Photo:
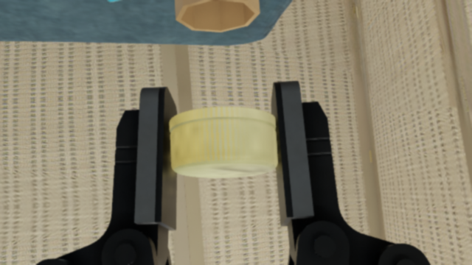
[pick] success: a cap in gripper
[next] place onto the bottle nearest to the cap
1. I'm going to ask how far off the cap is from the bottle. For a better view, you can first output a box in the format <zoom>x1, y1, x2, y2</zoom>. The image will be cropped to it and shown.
<zoom>110, 0, 360, 250</zoom>
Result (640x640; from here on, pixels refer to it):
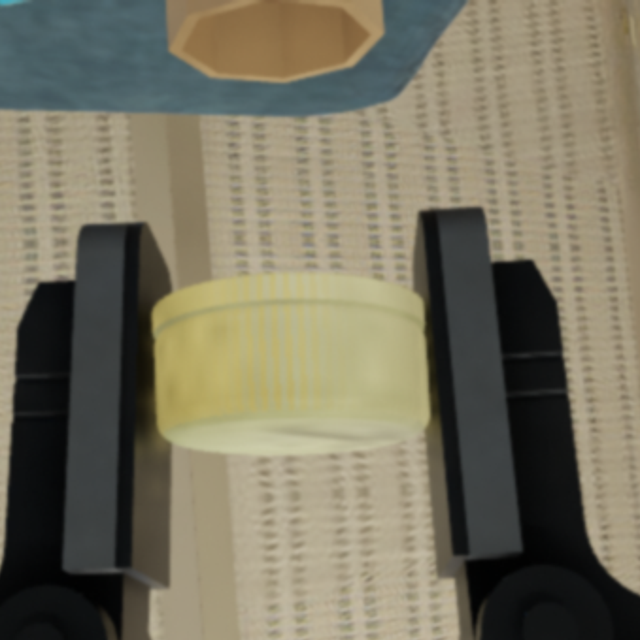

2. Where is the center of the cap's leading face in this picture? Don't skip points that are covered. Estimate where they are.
(289, 312)

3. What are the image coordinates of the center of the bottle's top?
(275, 42)

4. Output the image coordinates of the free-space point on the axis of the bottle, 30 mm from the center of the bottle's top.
(290, 295)

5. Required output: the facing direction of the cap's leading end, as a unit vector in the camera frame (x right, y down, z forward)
[-0.03, -0.97, 0.24]

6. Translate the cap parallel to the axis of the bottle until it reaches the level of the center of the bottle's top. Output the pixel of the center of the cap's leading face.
(273, 43)

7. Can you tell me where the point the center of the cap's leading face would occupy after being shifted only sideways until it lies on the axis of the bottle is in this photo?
(291, 311)

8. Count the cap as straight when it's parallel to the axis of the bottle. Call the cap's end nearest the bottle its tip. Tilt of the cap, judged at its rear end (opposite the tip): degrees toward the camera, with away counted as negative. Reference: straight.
5°

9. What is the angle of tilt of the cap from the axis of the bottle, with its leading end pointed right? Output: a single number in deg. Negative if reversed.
2

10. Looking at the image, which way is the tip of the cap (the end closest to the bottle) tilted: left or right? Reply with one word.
right
